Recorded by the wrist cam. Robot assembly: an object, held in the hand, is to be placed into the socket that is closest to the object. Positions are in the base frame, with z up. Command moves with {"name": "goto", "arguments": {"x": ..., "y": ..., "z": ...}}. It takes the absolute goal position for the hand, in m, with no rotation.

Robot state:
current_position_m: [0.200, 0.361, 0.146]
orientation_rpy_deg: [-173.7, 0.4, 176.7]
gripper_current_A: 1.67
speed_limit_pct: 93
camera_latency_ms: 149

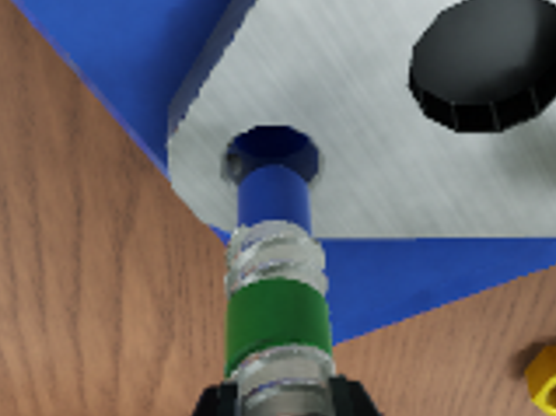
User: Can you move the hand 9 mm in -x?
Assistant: {"name": "goto", "arguments": {"x": 0.191, "y": 0.361, "z": 0.146}}
